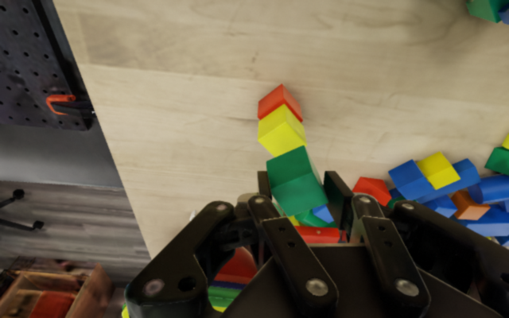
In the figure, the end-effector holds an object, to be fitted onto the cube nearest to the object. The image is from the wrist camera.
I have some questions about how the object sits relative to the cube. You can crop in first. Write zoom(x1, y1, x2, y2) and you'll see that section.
zoom(210, 110, 350, 250)
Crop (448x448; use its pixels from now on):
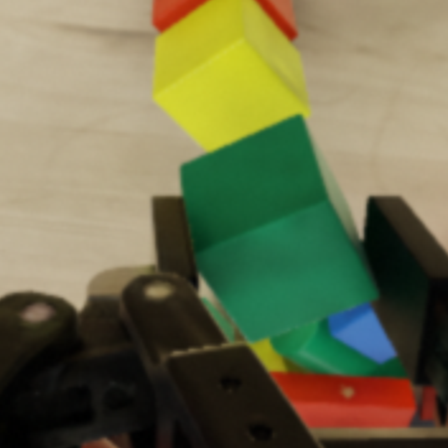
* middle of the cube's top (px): (232, 107)
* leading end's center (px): (265, 184)
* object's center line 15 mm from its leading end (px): (275, 229)
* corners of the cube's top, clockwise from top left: (150, 98), (243, 37), (313, 116), (222, 169)
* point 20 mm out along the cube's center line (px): (235, 158)
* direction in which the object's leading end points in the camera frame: [-0.02, -0.60, 0.80]
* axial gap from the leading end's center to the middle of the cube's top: 29.6 mm
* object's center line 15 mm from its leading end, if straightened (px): (270, 232)
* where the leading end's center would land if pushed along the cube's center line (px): (256, 105)
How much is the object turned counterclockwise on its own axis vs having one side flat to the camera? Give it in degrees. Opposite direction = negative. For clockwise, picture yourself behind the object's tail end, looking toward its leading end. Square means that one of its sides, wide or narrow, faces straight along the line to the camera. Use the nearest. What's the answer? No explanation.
13
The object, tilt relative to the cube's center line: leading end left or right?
left
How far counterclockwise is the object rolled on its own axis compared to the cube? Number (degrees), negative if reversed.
-12
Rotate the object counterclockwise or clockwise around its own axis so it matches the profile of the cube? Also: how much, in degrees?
counterclockwise, 12 degrees
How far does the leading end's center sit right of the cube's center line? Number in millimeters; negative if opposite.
6.2
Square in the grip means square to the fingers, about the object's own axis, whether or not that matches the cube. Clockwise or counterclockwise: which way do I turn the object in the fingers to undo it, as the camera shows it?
clockwise
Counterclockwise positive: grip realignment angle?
-29°
